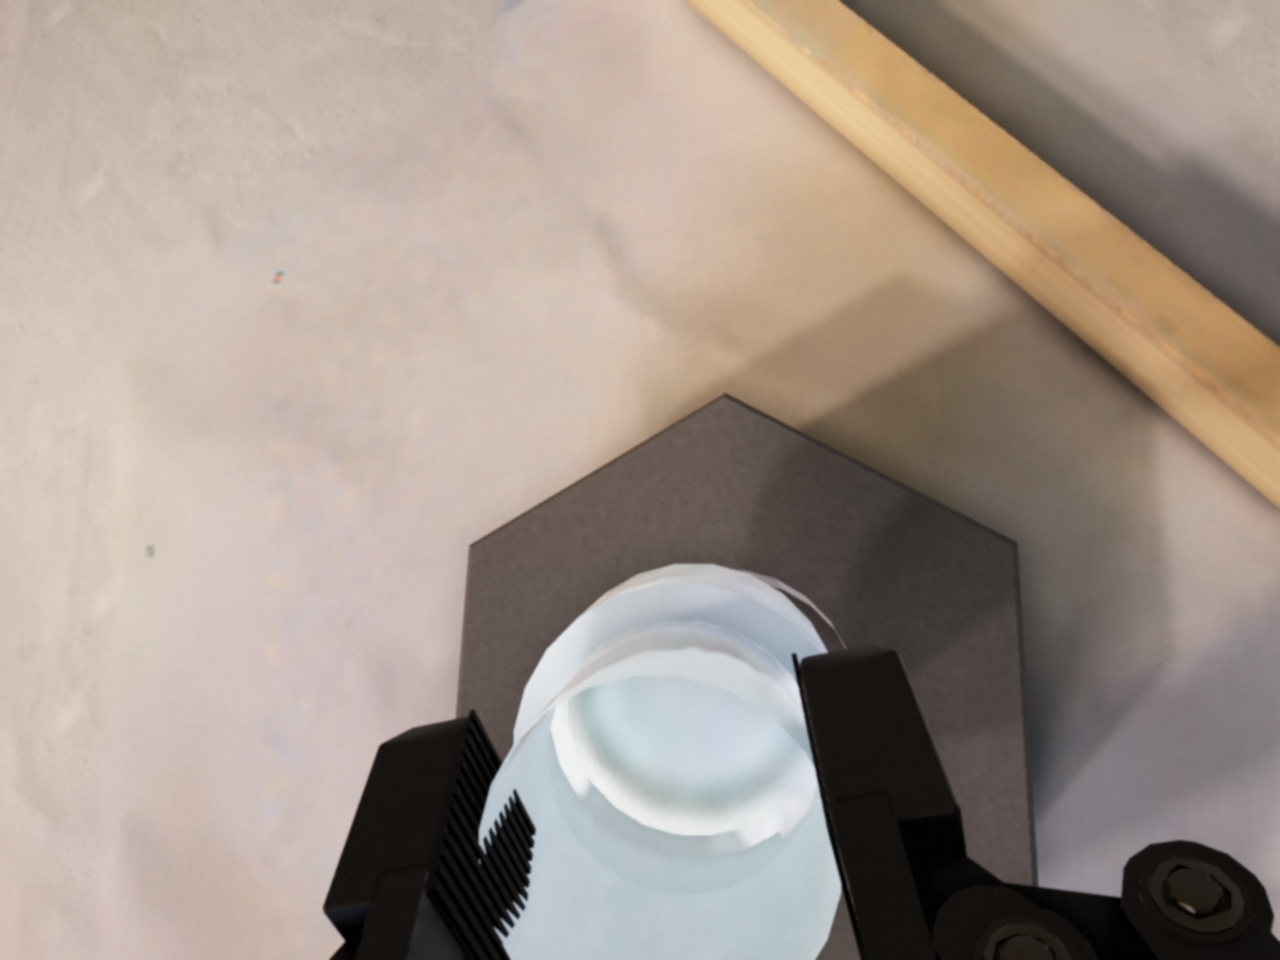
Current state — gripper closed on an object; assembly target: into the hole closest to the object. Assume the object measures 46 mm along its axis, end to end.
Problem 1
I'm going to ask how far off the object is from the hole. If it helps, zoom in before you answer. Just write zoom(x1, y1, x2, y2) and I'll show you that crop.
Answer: zoom(410, 410, 960, 960)
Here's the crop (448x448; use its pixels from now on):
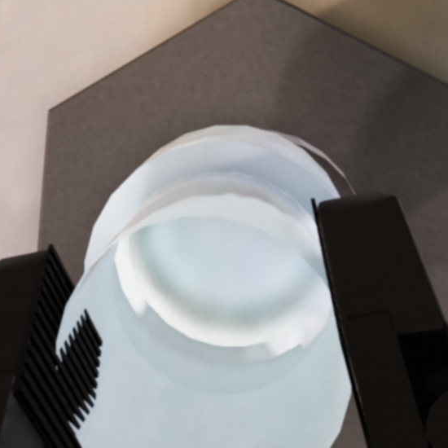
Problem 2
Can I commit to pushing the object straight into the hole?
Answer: Not yet. Tilt the object's back end 6° to the left and 16° toward the top of the picture, pivoting on its leading end. Then push it straight in.
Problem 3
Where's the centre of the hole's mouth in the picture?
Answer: (252, 242)
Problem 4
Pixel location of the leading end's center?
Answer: (230, 241)
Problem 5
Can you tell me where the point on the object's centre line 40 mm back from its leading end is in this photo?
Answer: (204, 349)
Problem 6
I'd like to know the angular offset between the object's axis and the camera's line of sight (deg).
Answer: 17°
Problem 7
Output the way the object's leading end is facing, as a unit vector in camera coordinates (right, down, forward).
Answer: [0.13, -0.04, 0.99]
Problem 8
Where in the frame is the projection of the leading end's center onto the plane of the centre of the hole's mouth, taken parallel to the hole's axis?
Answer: (253, 240)
